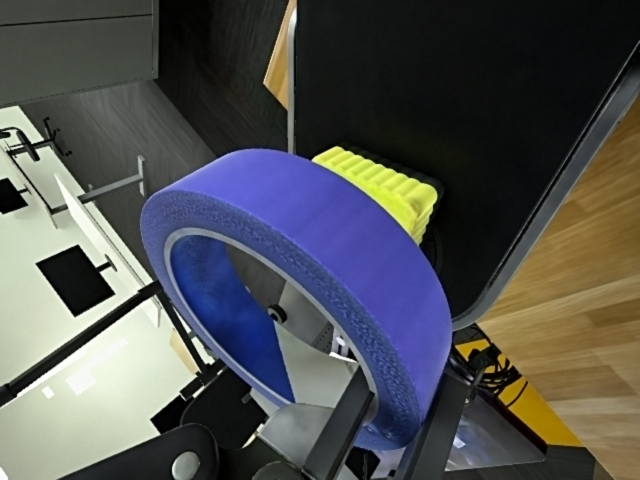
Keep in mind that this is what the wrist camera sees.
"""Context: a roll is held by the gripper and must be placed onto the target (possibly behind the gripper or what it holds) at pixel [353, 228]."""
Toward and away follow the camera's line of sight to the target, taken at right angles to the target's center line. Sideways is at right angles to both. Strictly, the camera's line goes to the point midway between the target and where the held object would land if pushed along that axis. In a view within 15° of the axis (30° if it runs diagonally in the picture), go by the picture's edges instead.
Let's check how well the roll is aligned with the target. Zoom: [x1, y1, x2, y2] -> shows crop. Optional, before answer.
[120, 80, 490, 450]
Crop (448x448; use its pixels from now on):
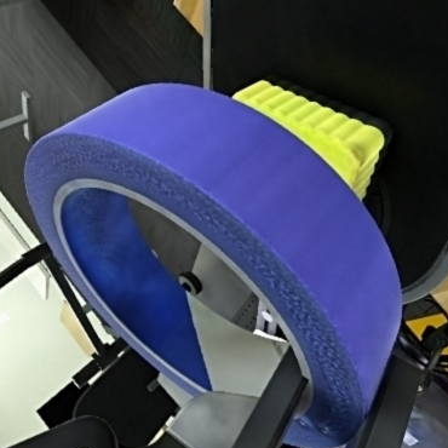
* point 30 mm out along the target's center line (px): (224, 224)
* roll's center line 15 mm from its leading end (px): (190, 286)
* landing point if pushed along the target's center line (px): (292, 191)
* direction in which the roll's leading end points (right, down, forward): [0.54, -0.56, 0.63]
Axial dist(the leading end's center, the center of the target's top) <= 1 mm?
no
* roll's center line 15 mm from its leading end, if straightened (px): (184, 281)
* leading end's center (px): (221, 250)
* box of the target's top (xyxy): [226, 89, 367, 264]
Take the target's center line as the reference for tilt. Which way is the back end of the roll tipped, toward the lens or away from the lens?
Toward the lens
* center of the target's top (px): (282, 180)
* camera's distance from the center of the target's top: 13.9 cm
